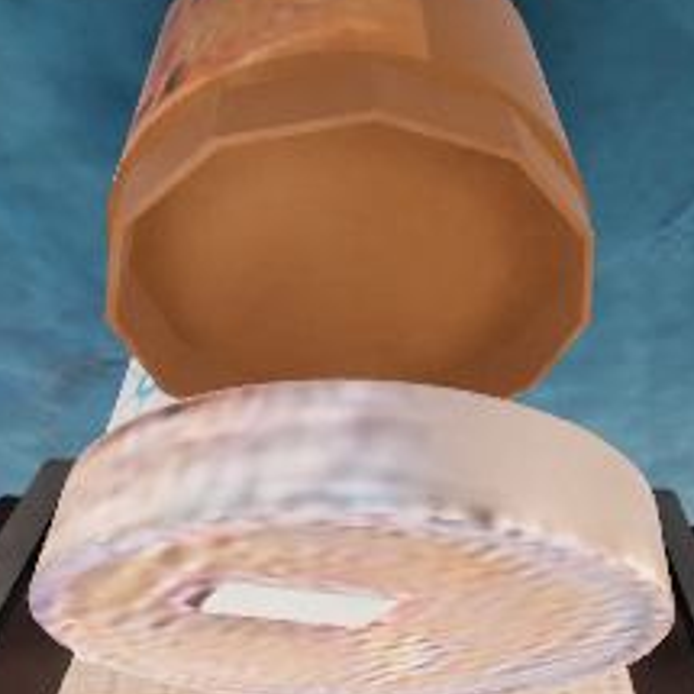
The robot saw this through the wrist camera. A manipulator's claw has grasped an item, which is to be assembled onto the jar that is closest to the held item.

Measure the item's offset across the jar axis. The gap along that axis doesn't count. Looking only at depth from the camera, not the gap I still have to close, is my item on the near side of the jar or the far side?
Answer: It's on the far side.
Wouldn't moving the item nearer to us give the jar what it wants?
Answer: Yes
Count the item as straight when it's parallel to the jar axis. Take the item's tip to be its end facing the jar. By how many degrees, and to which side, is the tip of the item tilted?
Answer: 6° to the right
